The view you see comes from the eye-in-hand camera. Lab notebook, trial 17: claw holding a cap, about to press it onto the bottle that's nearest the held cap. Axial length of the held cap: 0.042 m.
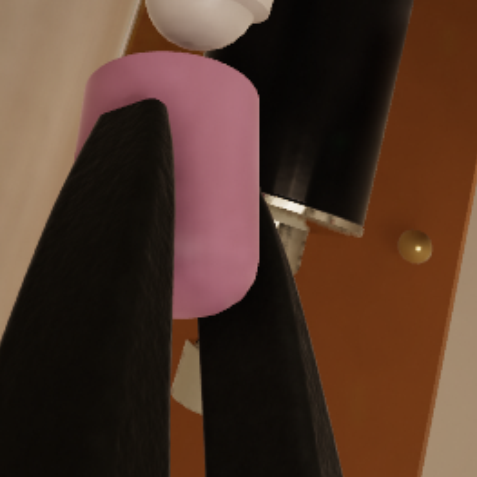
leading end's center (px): [171, 99]
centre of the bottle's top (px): [185, 47]
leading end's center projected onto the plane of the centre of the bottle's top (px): [186, 47]
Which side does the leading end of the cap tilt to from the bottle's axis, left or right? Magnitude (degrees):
11° left
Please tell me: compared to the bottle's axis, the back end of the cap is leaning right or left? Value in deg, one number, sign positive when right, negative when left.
11
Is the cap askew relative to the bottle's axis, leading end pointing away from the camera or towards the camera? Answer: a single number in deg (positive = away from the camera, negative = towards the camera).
23
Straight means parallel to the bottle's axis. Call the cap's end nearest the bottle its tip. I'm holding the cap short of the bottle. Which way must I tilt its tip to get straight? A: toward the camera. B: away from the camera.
A
